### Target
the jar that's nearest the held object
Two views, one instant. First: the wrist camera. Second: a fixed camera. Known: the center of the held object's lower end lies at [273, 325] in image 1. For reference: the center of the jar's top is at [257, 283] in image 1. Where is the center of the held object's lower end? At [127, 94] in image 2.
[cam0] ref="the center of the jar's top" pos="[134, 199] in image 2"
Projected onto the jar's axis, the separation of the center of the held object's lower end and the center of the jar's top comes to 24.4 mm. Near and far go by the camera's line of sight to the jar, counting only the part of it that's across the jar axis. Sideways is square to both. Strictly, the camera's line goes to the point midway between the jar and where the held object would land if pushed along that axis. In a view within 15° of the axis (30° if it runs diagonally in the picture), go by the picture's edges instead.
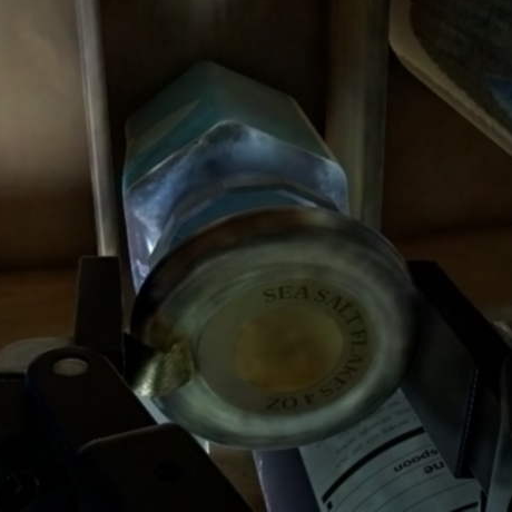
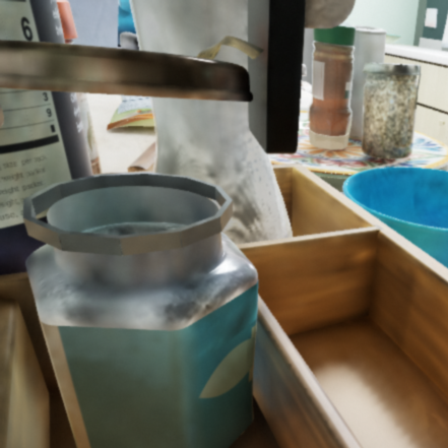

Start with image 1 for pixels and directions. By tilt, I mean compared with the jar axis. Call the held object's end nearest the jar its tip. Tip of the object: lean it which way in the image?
Left
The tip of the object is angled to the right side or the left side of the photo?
It is angled to the right side.
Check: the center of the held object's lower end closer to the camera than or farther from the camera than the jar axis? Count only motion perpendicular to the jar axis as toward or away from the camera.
closer
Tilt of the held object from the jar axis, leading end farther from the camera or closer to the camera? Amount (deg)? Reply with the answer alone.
8° closer
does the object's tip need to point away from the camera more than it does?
yes
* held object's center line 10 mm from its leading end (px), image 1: [283, 364]
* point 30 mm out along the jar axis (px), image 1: [288, 367]
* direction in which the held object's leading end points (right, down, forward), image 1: [-0.07, -0.52, 0.85]
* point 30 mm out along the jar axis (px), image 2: [111, 61]
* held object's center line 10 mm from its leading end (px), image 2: [119, 39]
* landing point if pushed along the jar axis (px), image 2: [144, 206]
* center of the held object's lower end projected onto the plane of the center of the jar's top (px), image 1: [249, 261]
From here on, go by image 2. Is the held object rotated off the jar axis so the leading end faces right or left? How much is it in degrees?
1° left
